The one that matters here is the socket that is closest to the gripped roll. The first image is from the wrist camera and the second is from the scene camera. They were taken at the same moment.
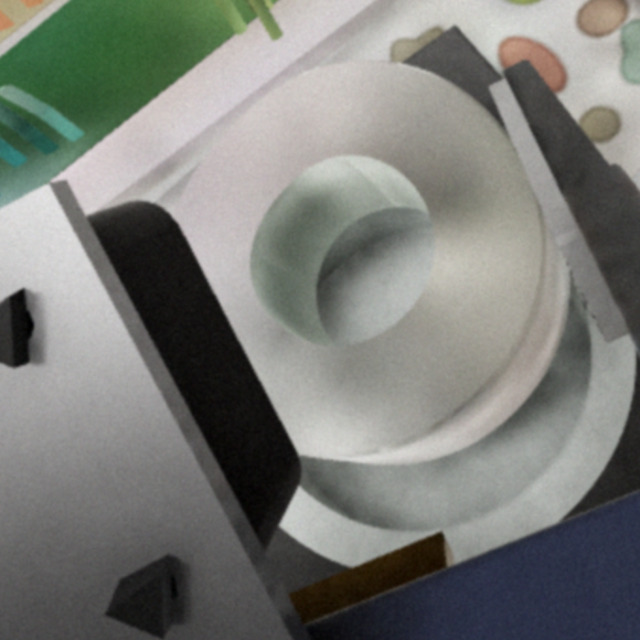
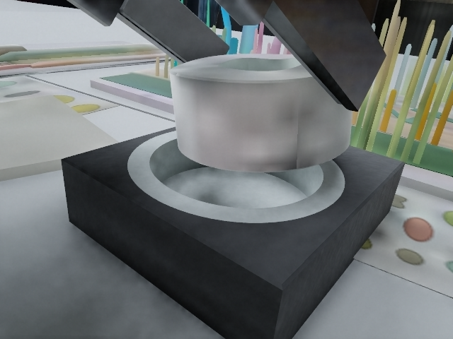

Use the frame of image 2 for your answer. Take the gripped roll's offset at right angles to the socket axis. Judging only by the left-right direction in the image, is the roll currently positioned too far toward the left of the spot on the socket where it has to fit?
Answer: No
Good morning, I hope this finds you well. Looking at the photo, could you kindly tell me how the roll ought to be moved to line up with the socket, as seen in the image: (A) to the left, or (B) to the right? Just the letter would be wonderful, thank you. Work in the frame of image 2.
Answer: A
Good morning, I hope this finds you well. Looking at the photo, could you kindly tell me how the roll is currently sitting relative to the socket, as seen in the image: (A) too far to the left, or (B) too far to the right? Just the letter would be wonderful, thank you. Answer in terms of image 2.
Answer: B
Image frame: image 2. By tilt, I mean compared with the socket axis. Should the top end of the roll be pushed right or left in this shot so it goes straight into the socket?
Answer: Right.
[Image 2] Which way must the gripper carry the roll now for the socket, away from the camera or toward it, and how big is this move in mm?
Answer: Toward the camera, 6.0 mm.
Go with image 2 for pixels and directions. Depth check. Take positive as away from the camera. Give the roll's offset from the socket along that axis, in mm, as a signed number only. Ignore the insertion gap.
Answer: +6.0
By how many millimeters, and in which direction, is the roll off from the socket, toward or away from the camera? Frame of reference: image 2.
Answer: 6.0 mm away from the camera
